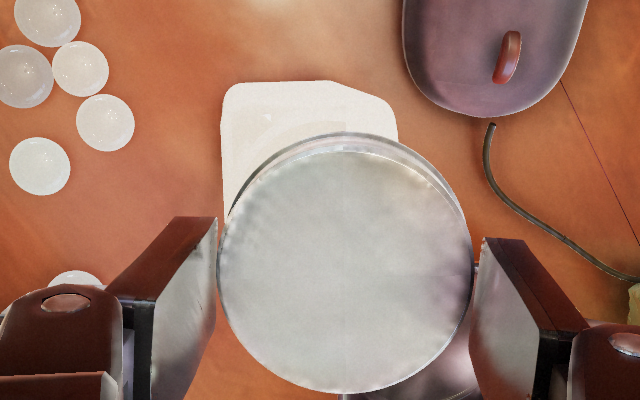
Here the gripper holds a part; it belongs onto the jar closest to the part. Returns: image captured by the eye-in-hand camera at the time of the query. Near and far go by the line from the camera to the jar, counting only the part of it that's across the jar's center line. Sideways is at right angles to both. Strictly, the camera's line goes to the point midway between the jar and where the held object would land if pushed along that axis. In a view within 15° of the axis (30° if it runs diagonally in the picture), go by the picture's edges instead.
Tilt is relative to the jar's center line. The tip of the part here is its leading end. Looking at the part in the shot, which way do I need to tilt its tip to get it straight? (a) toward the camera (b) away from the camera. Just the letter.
a

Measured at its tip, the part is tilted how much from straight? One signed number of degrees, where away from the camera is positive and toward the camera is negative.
+4.7°

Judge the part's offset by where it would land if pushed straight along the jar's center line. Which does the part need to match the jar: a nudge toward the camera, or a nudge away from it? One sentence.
It needs a nudge toward the camera.

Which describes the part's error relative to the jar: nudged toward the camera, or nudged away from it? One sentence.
It's nudged away from the camera.

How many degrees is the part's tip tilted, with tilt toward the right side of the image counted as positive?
8.7°

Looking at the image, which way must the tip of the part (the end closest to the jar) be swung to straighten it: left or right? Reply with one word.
left
